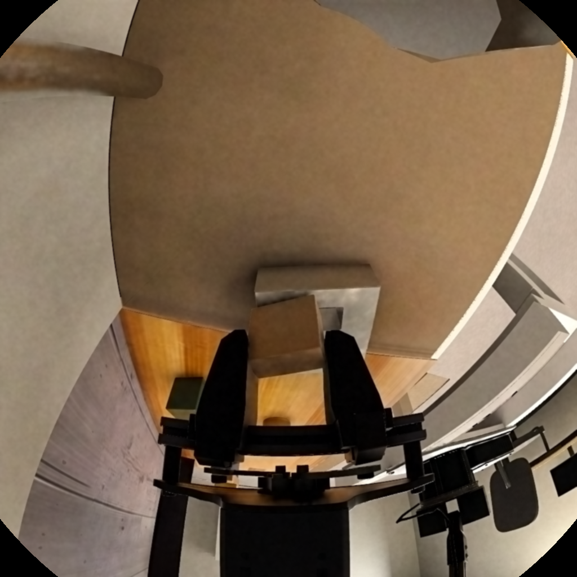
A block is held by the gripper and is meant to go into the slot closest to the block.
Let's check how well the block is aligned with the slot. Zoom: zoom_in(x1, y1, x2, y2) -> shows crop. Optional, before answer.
zoom_in(220, 210, 420, 410)
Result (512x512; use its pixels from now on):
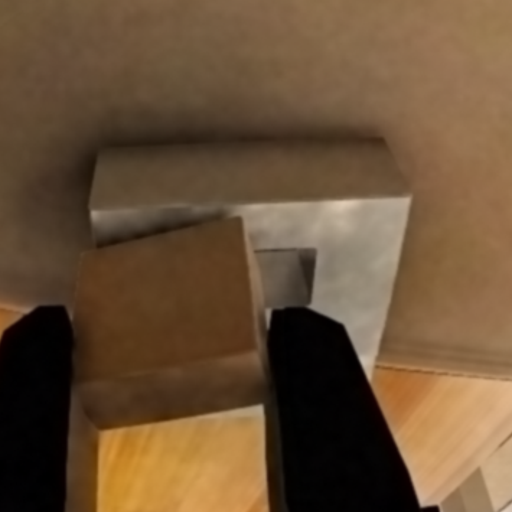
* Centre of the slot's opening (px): [234, 281]
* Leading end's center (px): [171, 260]
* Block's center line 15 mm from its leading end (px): [170, 325]
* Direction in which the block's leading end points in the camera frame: [0.00, -0.64, 0.77]
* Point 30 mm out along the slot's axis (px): [248, 410]
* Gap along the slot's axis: 1.8 mm
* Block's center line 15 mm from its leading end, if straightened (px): [171, 320]
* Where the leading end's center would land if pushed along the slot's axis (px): [171, 253]
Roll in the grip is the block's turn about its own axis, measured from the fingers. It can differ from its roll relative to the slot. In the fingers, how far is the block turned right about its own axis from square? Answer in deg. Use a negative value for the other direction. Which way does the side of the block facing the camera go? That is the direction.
-15
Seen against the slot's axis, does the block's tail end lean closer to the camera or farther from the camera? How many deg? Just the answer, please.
4 degrees farther
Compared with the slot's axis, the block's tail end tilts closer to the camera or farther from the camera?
Farther
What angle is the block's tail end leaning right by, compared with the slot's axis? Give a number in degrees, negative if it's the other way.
-1
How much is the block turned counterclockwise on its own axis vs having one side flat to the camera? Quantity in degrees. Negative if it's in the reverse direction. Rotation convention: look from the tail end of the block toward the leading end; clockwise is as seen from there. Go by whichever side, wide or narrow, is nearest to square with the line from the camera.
+18
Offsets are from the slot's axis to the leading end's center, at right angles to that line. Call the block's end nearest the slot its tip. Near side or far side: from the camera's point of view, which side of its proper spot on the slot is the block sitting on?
Near side
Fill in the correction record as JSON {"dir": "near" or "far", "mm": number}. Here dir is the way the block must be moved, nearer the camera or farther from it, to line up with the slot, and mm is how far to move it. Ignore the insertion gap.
{"dir": "far", "mm": 7.9}
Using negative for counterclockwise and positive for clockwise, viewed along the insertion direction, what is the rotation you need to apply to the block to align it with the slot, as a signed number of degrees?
+15°
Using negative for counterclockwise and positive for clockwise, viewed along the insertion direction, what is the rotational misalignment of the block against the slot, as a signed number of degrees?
-15°
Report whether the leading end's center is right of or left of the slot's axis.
Left
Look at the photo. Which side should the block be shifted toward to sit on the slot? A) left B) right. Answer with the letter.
B
